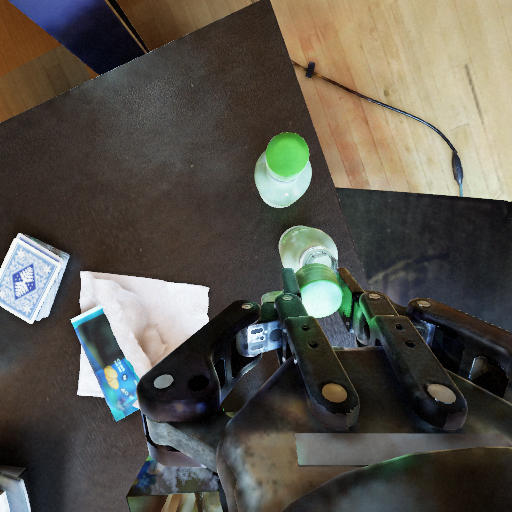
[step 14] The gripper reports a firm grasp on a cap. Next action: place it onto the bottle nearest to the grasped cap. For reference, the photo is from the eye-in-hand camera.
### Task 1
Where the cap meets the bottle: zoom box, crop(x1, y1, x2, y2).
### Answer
crop(250, 220, 350, 320)
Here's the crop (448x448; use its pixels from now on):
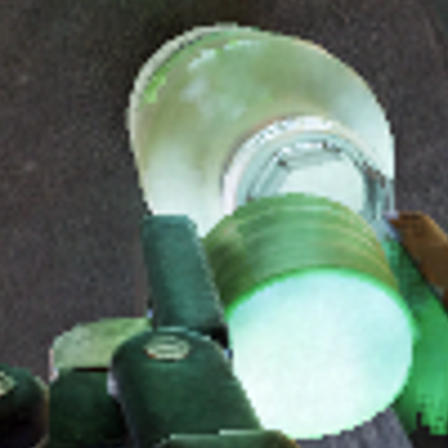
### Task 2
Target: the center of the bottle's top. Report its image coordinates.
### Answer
(329, 223)
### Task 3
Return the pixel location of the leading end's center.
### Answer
(284, 276)
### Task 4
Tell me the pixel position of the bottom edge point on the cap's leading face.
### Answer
(275, 355)
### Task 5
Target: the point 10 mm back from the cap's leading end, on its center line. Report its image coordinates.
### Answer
(299, 319)
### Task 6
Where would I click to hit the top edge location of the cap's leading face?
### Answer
(294, 190)
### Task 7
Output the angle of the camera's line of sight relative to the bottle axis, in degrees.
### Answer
14
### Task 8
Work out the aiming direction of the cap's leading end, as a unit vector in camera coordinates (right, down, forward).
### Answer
[0.00, -0.46, 0.89]
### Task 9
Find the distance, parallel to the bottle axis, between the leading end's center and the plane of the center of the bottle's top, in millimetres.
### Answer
Can't tell exactly from nearly end-on: roughly 2 to 21 mm. A look from the side would settle it.
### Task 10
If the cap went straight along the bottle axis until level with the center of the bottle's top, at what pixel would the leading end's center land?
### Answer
(274, 260)
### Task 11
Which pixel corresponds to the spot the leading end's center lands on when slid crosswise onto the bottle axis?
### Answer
(343, 236)
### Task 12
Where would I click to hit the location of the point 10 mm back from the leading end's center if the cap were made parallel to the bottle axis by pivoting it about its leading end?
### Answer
(296, 293)
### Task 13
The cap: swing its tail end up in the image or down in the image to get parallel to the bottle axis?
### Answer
Up
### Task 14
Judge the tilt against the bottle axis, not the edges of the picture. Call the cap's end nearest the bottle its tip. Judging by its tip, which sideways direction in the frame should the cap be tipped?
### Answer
Right
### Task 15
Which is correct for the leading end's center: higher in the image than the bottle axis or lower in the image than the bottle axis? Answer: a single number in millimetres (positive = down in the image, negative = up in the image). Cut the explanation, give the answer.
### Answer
5.4
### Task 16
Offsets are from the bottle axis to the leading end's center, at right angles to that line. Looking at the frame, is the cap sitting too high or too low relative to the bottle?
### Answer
Too low
